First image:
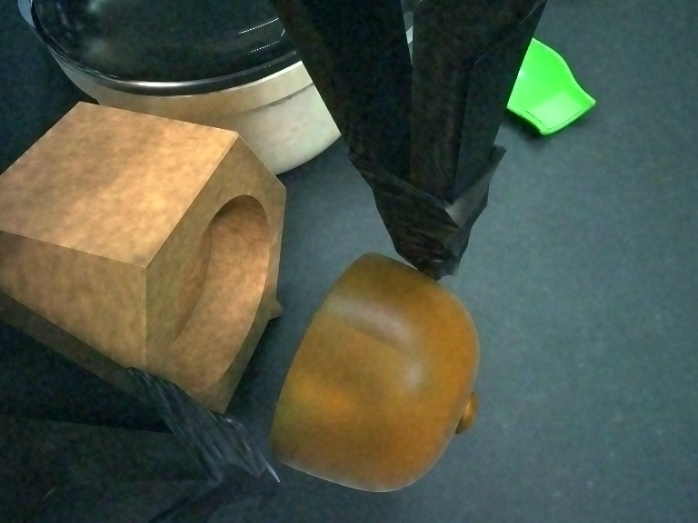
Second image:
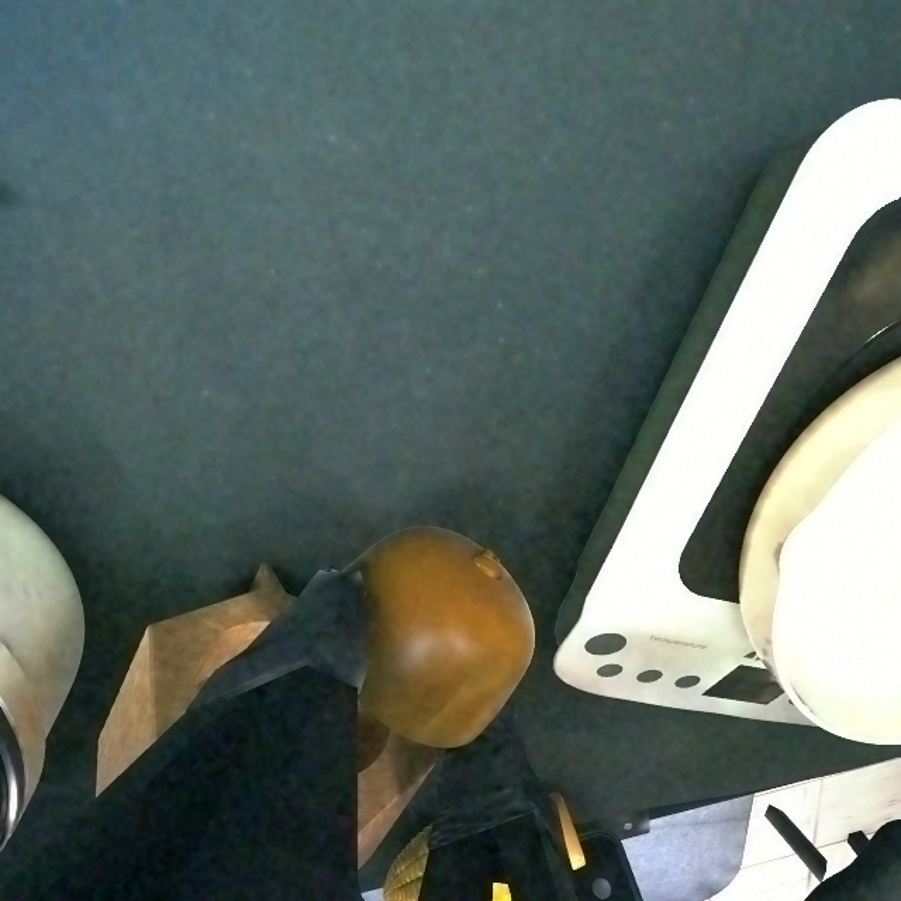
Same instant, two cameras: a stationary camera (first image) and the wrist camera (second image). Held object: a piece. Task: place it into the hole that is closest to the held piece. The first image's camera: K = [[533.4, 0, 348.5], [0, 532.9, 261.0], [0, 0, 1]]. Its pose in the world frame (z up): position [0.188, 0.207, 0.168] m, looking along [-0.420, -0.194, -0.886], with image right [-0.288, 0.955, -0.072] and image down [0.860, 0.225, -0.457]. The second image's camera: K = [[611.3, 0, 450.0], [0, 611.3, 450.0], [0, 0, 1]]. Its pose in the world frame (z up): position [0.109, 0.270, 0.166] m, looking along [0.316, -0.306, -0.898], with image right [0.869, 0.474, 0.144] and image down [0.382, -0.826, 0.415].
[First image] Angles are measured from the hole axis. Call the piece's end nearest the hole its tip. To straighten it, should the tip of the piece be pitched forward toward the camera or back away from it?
The tip should be pitched forward toward the camera.

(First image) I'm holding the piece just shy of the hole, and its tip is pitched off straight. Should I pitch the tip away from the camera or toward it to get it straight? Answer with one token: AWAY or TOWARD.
TOWARD

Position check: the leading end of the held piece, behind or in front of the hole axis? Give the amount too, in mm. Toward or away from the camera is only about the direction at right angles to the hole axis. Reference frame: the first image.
17.9 mm in front

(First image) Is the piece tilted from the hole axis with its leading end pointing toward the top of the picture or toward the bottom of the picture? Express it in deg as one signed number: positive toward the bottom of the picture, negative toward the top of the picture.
-10
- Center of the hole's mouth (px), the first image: [228, 293]
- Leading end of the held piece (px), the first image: [329, 352]
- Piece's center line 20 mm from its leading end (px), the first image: [418, 395]
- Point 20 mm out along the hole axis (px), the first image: [303, 313]
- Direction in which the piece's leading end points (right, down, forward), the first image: [-0.88, -0.37, 0.31]
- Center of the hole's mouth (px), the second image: [299, 692]
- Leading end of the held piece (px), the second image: [402, 656]
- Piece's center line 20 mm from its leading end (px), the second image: [461, 596]
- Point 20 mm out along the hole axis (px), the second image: [332, 633]
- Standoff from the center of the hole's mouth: 32.0 mm
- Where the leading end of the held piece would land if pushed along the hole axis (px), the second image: [341, 754]
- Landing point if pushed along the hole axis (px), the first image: [188, 313]

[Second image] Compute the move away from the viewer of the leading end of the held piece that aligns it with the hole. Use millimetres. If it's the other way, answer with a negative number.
9.6

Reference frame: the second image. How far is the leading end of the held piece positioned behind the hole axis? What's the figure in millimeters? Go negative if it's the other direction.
-9.6
